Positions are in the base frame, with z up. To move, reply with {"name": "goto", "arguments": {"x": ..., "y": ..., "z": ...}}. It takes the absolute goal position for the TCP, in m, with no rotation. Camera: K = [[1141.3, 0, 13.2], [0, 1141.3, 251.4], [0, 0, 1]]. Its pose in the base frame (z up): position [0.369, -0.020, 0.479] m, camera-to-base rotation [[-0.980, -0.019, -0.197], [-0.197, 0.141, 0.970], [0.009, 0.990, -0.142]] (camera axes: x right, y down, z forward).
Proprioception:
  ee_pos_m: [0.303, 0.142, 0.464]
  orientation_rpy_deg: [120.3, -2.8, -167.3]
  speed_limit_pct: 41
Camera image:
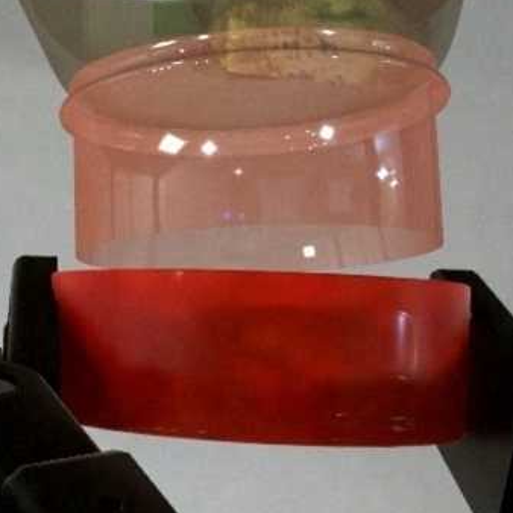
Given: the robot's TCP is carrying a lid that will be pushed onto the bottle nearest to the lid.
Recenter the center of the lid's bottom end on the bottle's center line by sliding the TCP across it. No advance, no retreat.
{"name": "goto", "arguments": {"x": 0.304, "y": 0.139, "z": 0.464}}

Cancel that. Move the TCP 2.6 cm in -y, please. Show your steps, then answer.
Now at [0.303, 0.142, 0.464]
Move by [0.000, -0.026, 0.000]
x: 0.303 + 0.000 = 0.303
y: 0.142 - 0.026 = 0.116
z: 0.464 + 0.000 = 0.464
Answer: {"name": "goto", "arguments": {"x": 0.303, "y": 0.116, "z": 0.464}}

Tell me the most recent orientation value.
[120.3, -2.8, -167.3]
